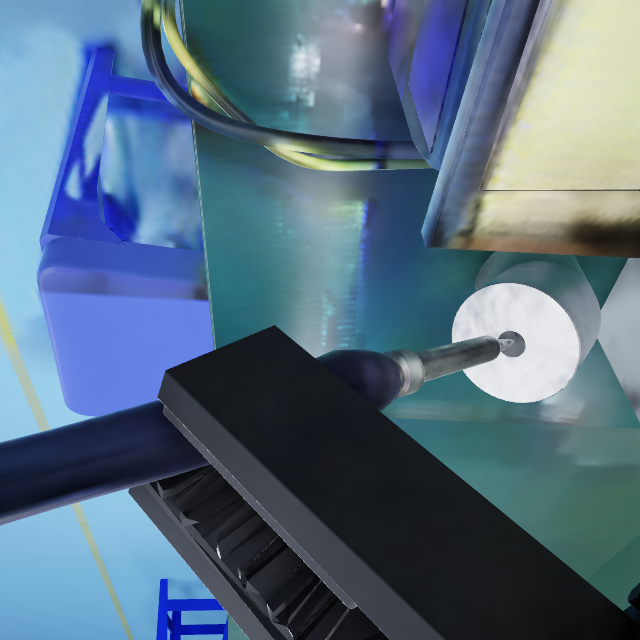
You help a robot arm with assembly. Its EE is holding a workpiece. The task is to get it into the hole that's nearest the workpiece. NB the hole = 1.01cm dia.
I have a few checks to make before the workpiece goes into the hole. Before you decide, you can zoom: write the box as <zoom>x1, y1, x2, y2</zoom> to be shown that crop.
<zoom>460, 290, 570, 400</zoom>
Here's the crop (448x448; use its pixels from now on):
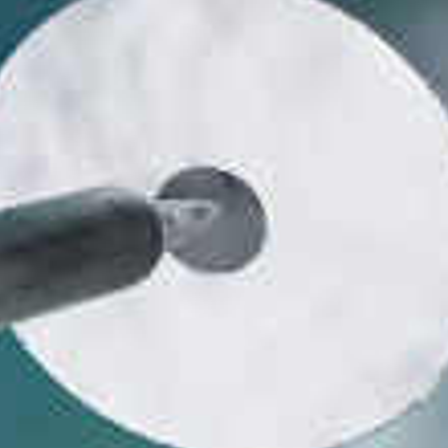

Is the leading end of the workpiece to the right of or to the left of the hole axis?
Right

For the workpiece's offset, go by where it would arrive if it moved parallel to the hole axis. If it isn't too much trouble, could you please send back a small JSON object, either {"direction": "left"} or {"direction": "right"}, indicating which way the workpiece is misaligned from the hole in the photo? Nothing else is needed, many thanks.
{"direction": "right"}

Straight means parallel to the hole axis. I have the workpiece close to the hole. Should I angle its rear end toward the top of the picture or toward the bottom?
Bottom

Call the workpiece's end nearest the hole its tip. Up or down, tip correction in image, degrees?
Up 7°

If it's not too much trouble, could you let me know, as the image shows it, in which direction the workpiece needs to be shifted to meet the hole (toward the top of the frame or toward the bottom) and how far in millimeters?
Toward the bottom of the frame, 4.4 mm

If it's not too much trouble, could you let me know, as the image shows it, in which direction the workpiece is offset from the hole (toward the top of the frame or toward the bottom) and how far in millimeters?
Toward the top of the frame, 4.4 mm
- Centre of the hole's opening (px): (209,220)
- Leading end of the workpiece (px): (219,208)
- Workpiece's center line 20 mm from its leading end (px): (93,243)
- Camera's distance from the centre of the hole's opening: 21.2 cm
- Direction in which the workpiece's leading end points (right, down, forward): [0.73, -0.11, 0.68]

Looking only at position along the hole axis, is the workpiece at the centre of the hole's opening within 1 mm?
No
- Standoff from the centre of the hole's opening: 7.6 mm
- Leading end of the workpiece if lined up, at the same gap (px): (181,248)
